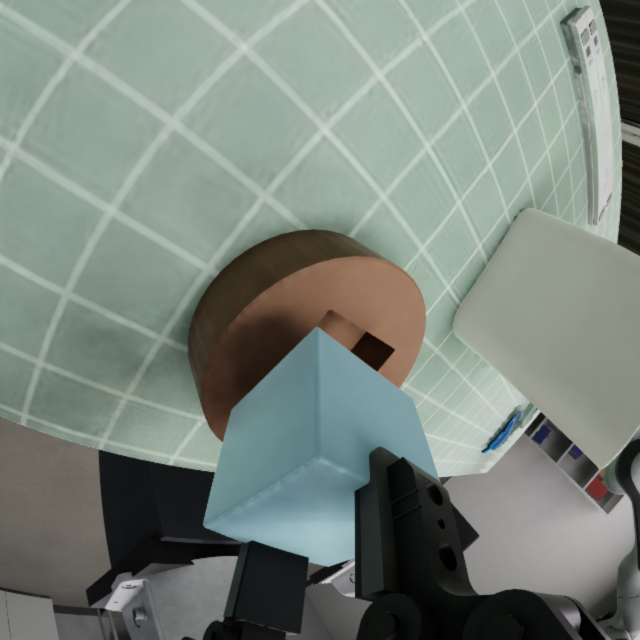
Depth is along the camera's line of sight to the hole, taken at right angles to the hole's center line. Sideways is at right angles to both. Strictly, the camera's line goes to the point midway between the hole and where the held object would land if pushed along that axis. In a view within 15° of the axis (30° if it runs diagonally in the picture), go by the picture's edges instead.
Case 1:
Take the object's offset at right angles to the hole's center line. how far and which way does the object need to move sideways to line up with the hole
10.0 mm right

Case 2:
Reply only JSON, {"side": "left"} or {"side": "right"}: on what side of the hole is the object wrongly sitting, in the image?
{"side": "left"}

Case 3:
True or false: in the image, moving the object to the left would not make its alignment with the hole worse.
False

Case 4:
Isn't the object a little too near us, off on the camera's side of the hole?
Yes

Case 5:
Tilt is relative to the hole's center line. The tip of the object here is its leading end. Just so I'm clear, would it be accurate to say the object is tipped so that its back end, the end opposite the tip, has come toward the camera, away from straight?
Yes

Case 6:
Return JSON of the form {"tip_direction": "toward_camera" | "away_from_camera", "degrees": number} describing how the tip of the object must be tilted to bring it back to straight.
{"tip_direction": "toward_camera", "degrees": 18}

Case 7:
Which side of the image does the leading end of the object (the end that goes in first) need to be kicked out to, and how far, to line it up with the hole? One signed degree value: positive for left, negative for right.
21°

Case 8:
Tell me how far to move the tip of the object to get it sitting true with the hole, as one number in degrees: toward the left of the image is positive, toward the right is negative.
21°

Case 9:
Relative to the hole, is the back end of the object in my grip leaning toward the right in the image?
No
